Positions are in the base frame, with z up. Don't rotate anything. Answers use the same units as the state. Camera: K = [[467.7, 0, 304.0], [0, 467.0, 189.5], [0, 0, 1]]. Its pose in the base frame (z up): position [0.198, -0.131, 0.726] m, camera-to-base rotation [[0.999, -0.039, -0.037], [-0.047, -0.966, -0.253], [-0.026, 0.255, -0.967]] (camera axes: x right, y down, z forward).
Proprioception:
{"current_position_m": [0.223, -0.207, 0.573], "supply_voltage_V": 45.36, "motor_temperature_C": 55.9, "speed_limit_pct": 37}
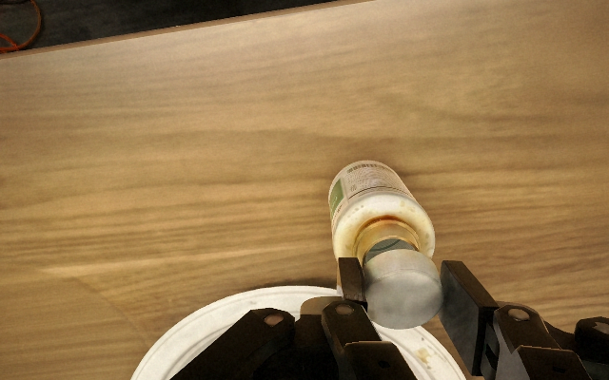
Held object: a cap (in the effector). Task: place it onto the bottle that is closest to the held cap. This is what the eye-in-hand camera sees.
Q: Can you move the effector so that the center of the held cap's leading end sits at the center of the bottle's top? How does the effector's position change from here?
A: [-0.001, 0.002, -0.009]
